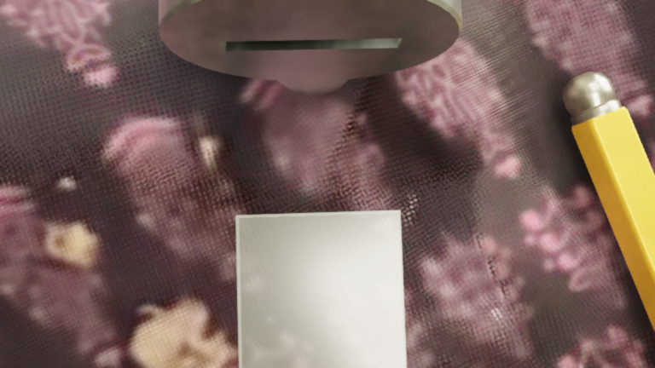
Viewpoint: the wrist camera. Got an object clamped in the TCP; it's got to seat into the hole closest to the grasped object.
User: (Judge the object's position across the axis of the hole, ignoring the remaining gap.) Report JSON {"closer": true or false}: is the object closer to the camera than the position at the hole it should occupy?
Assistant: {"closer": false}
